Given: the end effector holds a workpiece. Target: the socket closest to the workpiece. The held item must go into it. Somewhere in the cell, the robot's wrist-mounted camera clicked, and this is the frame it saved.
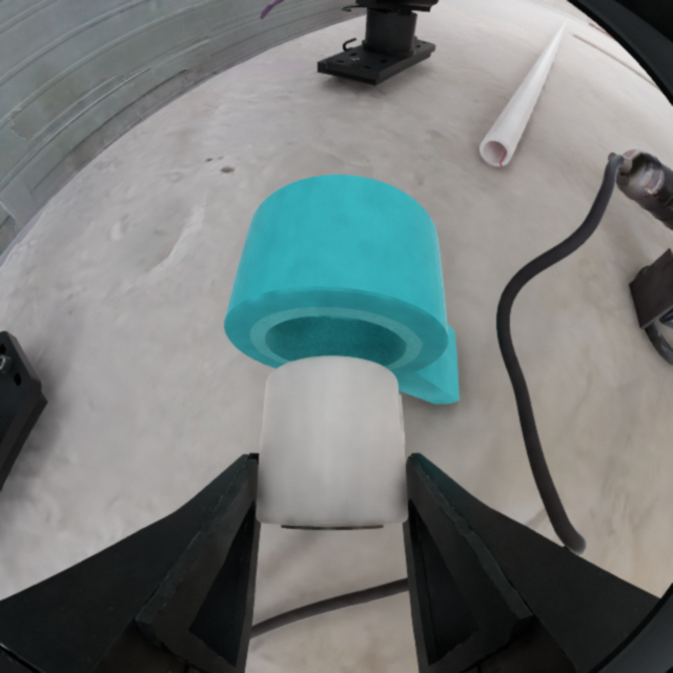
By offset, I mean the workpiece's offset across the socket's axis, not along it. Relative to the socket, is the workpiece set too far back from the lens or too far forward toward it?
Too far back from the lens, 2.5 mm.

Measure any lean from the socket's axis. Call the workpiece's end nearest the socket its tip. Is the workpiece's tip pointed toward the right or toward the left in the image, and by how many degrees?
Toward the left, 4°

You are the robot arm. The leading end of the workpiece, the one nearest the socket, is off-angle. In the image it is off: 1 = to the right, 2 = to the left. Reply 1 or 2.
2

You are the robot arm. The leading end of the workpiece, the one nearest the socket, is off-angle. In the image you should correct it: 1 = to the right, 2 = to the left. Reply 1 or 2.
1

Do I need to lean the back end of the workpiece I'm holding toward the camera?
No.
